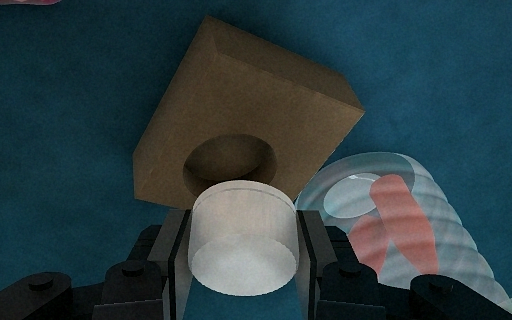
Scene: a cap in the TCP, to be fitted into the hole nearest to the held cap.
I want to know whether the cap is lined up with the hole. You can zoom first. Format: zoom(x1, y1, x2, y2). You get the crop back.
zoom(150, 90, 380, 320)
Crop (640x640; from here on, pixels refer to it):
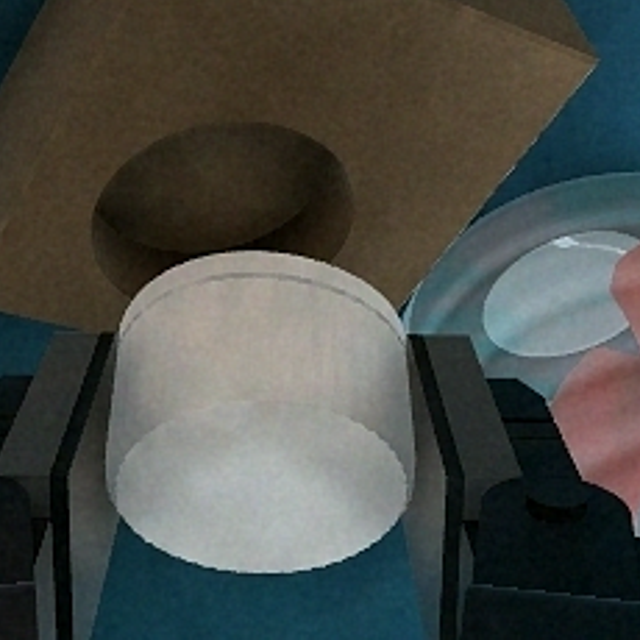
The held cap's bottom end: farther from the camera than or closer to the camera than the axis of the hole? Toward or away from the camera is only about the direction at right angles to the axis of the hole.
closer
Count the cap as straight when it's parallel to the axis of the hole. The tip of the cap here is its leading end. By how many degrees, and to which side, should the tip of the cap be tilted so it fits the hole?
11° to the left
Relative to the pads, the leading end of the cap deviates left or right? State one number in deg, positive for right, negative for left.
0
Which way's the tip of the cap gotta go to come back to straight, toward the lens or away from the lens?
Toward
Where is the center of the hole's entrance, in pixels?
x=225, y=223
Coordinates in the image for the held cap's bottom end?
x=262, y=345
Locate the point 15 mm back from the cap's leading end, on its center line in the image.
x=261, y=451
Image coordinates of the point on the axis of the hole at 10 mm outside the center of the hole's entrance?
x=239, y=279
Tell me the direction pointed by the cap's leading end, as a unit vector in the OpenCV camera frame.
[-0.01, -0.67, 0.74]
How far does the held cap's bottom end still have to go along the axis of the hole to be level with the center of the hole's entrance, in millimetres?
21.9 mm
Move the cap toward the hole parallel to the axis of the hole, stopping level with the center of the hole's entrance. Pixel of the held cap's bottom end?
x=229, y=215
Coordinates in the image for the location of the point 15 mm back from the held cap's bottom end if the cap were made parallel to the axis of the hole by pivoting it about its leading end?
x=289, y=450
